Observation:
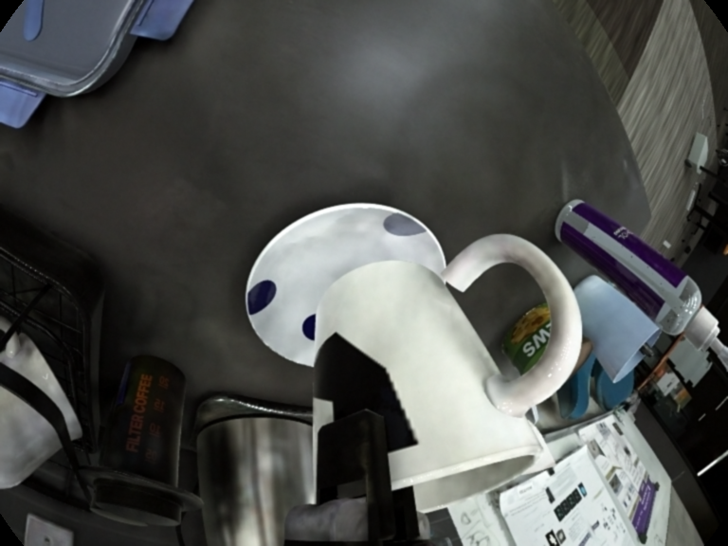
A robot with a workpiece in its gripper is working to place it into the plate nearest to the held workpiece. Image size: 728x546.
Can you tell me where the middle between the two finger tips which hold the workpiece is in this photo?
(362, 426)
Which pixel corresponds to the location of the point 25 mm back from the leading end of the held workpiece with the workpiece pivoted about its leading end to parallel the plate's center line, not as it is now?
(397, 345)
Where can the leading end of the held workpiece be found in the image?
(383, 313)
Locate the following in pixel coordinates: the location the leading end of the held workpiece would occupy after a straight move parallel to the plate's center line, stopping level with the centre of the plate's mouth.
(370, 284)
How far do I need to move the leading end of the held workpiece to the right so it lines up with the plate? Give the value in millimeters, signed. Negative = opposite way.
-16
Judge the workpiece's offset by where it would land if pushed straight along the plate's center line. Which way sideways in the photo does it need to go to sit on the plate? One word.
left
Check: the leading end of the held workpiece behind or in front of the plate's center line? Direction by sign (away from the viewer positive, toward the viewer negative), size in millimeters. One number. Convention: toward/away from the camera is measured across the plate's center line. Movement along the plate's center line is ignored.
-9
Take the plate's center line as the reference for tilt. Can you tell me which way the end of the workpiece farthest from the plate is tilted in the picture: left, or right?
Left
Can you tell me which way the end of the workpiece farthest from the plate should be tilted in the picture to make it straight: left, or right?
Right
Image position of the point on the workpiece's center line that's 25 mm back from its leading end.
(392, 346)
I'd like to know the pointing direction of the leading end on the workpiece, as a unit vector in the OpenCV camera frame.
[-0.14, -0.59, 0.80]
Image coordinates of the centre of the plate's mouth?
(352, 303)
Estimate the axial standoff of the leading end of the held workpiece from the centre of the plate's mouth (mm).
28
